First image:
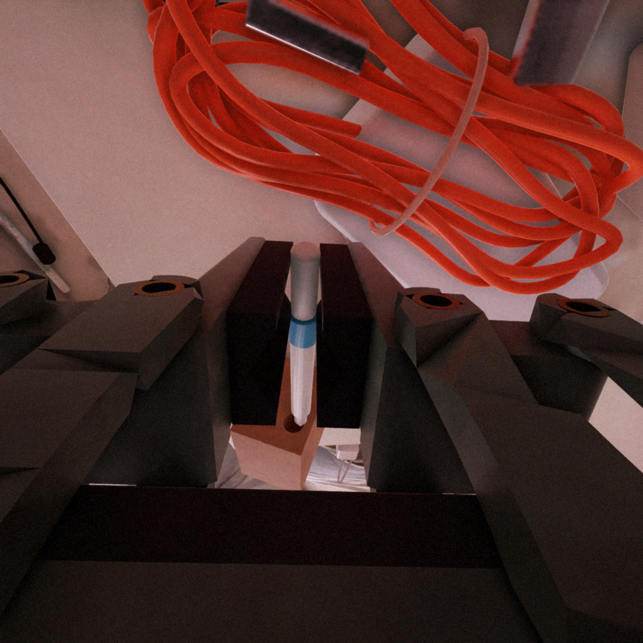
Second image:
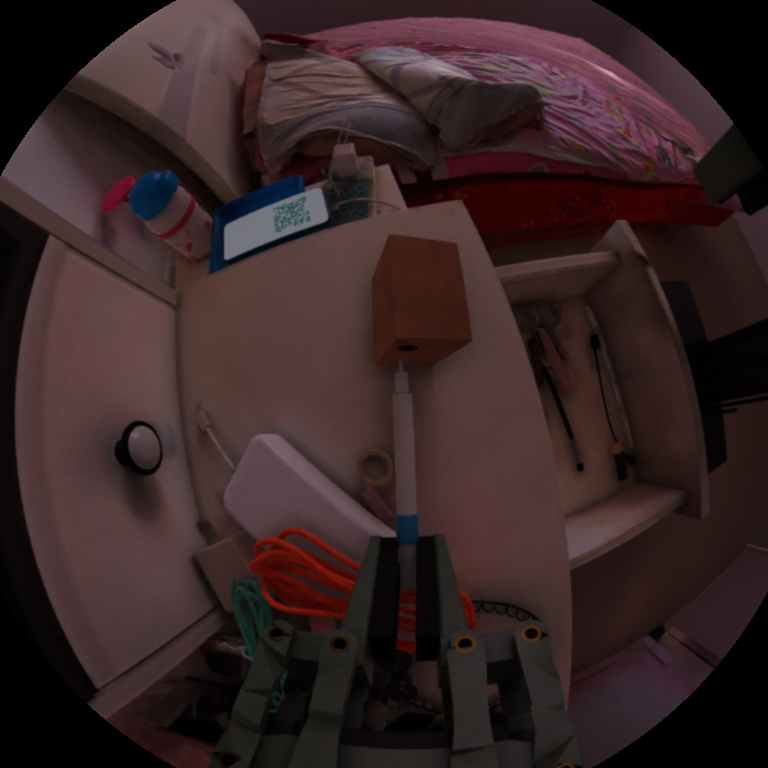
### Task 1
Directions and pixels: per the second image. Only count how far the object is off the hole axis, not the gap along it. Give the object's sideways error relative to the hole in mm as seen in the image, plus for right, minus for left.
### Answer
-3.5 mm

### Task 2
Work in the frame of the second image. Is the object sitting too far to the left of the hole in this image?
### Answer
Yes

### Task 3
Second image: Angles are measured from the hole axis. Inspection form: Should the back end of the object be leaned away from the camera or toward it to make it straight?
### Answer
The back end should be leaned 3.4° away from the camera.

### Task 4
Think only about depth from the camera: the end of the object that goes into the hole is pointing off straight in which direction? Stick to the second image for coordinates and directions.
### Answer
Away from the camera

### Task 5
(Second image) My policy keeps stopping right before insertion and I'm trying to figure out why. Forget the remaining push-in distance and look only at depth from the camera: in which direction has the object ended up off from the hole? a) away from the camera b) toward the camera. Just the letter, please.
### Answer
b

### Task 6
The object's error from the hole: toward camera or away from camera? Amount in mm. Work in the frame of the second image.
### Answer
Toward camera, 3.8 mm.
